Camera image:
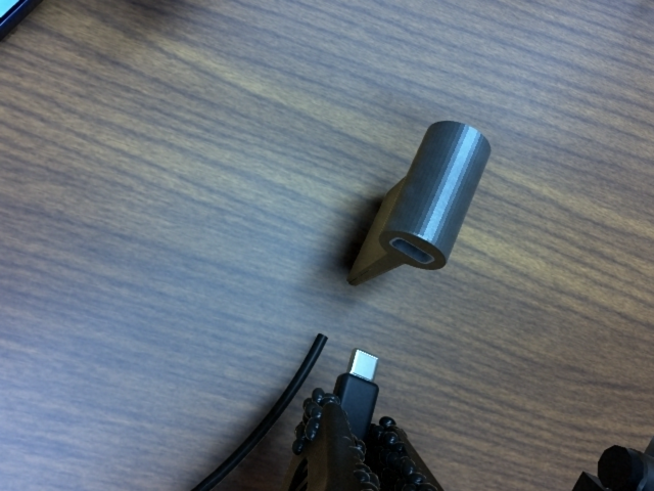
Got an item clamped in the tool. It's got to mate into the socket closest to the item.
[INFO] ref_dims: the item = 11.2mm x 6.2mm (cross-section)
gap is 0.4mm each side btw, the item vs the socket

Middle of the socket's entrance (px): (411, 250)
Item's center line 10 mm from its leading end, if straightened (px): (352, 386)
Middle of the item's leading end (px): (366, 352)
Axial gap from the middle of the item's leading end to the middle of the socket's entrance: 34 mm
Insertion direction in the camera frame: [0.41, -0.83, 0.37]
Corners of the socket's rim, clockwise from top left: (389, 243), (399, 237), (434, 258), (423, 263)
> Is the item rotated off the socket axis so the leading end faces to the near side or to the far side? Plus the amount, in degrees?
2° to the far side
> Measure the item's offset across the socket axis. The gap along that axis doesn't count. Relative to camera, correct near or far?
Far
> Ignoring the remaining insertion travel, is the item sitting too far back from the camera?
No.
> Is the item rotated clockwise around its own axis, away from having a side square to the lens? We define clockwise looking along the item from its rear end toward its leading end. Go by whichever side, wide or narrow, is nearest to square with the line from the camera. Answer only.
Yes
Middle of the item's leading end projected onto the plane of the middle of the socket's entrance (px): (411, 248)
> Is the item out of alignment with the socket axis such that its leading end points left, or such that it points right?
Left
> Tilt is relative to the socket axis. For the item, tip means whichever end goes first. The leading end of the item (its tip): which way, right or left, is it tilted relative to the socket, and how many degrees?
Left, 8°
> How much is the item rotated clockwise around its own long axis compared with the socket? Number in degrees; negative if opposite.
2
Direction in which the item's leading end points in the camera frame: [0.28, -0.86, 0.42]
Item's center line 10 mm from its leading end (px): (357, 387)
